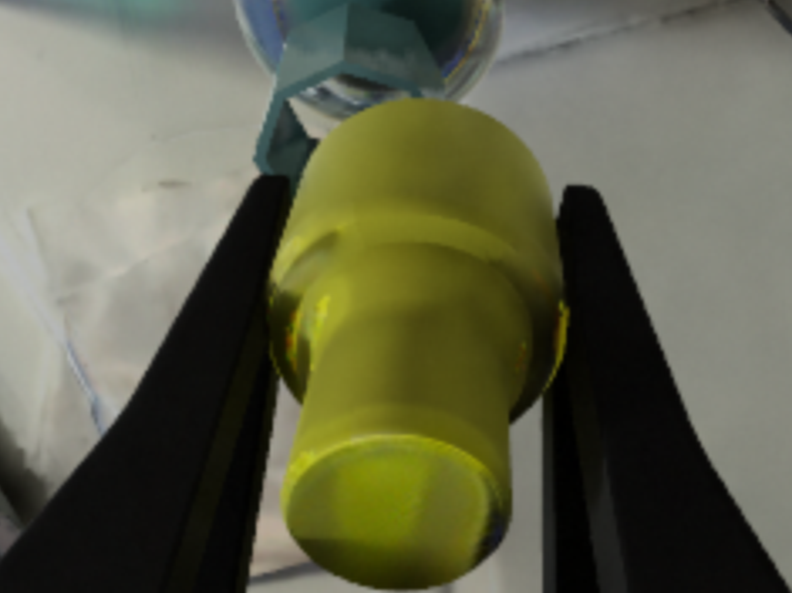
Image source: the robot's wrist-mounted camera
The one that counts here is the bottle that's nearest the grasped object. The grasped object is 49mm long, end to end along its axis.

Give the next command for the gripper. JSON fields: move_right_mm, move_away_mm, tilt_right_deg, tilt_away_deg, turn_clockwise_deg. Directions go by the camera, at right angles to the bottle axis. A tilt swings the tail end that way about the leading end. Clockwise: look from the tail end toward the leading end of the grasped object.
{"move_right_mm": -8.5, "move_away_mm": -1.1, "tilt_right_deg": 4, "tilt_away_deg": 1, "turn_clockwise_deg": 0}
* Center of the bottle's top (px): (351, 152)
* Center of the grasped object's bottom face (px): (424, 216)
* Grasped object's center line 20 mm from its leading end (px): (415, 312)
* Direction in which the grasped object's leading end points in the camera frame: [0.04, -0.34, 0.94]
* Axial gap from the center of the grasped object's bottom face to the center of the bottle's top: 13.9 mm
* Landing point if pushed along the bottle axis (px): (422, 161)
